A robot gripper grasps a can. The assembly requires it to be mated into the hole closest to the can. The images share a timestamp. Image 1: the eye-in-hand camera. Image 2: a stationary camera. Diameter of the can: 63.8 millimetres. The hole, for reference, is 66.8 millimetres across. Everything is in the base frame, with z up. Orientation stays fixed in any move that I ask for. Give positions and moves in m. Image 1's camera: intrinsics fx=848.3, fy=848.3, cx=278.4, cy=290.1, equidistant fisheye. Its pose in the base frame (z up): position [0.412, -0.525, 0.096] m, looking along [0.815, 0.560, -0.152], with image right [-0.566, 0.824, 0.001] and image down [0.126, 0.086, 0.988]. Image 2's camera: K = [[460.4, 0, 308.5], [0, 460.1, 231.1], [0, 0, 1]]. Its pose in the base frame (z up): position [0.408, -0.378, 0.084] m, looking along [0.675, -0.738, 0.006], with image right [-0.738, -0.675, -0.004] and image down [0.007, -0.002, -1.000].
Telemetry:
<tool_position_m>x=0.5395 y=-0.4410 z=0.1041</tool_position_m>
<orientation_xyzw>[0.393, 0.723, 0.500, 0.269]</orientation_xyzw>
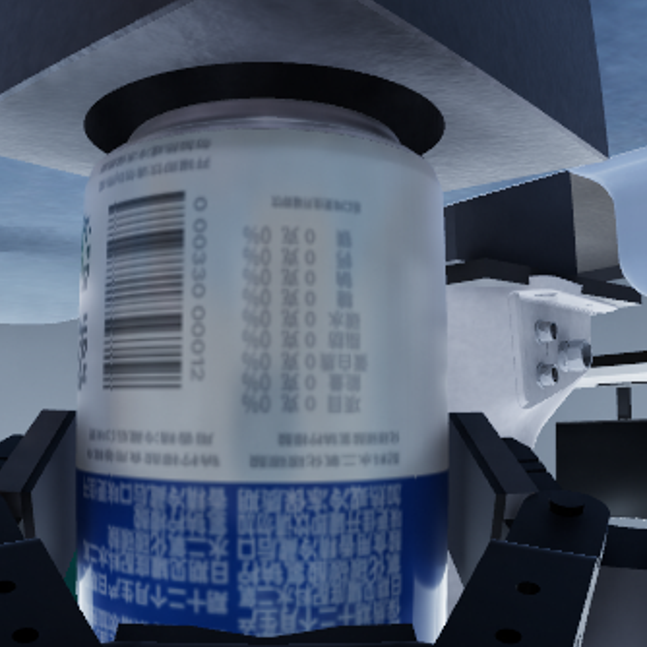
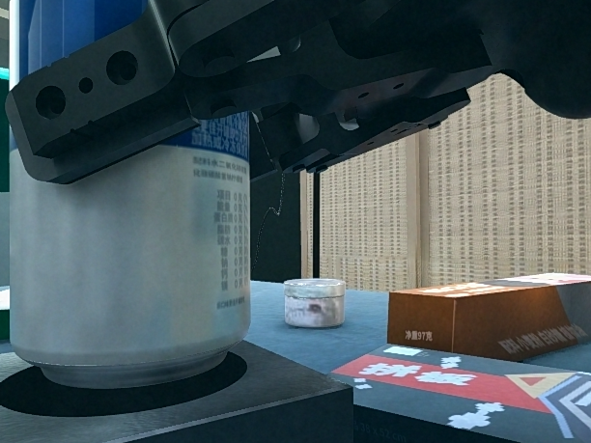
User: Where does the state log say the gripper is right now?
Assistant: x=0.5395 y=-0.4410 z=0.1041
